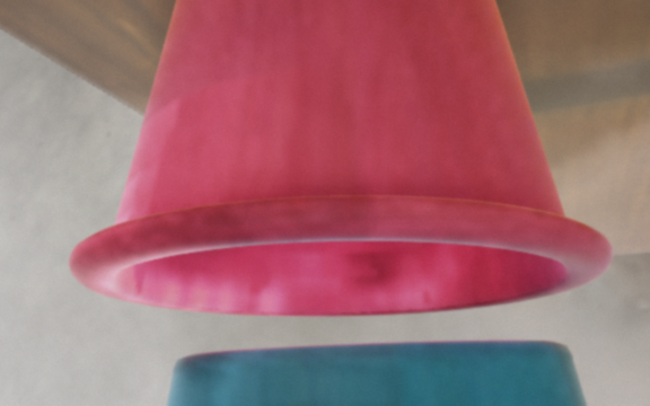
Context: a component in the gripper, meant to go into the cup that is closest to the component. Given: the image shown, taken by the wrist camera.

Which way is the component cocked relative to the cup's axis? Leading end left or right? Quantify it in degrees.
1 degree left
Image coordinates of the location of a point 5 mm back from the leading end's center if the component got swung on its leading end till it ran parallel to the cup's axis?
(370, 387)
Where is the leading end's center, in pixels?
(369, 351)
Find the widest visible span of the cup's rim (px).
452
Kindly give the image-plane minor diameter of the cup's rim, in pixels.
72
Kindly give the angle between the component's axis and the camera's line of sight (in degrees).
88
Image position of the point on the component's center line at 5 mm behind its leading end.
(371, 387)
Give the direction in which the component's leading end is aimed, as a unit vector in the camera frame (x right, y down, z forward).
[-0.03, -0.92, 0.38]
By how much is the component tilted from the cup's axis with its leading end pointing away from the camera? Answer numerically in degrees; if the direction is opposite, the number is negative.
-1
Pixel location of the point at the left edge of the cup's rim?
(128, 295)
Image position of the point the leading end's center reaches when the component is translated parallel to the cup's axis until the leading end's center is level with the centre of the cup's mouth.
(367, 299)
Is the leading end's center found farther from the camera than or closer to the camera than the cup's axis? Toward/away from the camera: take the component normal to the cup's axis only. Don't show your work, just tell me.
Farther
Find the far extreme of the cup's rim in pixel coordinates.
(344, 314)
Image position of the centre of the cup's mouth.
(340, 291)
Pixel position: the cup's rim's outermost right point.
(557, 286)
